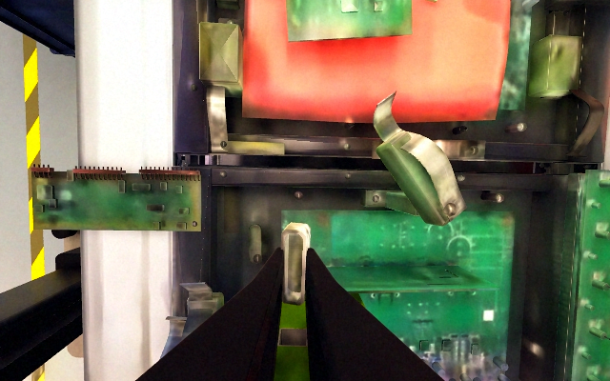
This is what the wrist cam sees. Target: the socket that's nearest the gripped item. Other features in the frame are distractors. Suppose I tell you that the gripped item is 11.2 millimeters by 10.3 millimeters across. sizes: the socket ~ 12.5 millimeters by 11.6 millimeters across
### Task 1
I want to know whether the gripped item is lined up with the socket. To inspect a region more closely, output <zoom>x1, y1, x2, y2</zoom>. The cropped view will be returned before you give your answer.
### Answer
<zoom>200, 191, 390, 381</zoom>
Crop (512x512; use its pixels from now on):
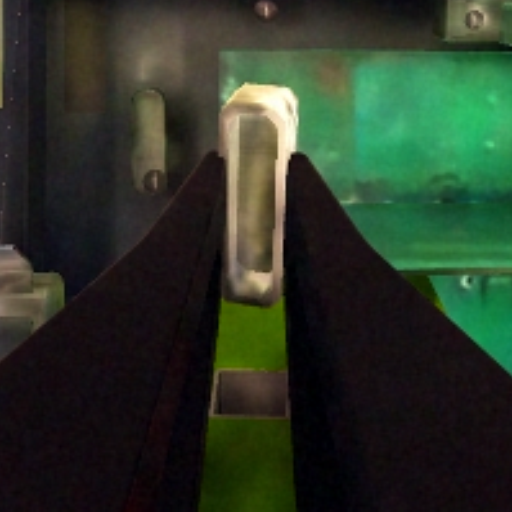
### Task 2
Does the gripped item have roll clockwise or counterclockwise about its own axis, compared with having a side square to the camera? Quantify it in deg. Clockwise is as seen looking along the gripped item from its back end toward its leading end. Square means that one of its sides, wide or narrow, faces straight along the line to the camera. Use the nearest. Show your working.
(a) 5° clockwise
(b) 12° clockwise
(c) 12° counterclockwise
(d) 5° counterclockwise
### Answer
Across its leading end, its midline runs from (225, 282) to (283, 291)
Square to the camera, that would run from (224, 286) to (284, 287)
So it's rolled about 12° clockwise
=> b
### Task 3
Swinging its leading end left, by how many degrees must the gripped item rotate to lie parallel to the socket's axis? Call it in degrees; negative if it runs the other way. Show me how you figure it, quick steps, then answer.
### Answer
Leading end at (254, 286)
30 mm back along its center line: (259, 126)
If it were straight, that would be at (257, 117)
The difference has a component of 1.8 px right
At about 5.89 px/mm, that's 1.8 / 5.89 = 0.3 mm
Its back end leans asin(0.3 / 30) = 1° that way, so its leading end points left
=> -1
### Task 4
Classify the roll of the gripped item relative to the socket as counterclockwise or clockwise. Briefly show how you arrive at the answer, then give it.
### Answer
Across its leading end, its midline runs from (225, 282) to (283, 291)
Matched to the socket, that would run from (224, 286) to (284, 287)
So it's rolled about 11° clockwise
=> clockwise
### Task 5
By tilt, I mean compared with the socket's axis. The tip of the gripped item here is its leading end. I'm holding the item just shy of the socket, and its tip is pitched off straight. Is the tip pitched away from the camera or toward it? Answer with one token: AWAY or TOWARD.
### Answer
AWAY
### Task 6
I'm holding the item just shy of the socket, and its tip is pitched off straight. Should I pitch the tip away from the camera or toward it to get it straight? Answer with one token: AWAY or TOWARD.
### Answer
TOWARD
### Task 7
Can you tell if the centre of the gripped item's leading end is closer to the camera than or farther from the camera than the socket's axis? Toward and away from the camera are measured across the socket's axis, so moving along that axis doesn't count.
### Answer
farther
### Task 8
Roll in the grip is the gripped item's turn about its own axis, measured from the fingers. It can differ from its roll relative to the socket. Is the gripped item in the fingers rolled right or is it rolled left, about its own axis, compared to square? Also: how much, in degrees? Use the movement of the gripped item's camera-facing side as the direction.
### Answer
left, 13°
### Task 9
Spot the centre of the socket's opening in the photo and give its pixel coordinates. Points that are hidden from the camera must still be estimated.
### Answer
(252, 392)
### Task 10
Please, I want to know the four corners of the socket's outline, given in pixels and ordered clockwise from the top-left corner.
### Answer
(219, 370), (288, 371), (290, 416), (213, 415)
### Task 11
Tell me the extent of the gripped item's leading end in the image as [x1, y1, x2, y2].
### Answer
[217, 265, 289, 310]
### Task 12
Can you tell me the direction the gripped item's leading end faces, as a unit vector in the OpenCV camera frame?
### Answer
[-0.04, 0.98, 0.20]
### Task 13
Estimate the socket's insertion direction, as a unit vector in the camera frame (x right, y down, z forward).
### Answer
[-0.02, 1.00, 0.05]
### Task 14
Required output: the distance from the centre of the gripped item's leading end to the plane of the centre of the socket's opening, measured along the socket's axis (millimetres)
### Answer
16.3 mm
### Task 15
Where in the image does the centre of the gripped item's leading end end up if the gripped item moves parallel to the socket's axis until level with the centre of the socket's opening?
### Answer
(252, 376)
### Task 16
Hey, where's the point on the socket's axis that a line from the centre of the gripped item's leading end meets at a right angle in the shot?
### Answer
(254, 299)
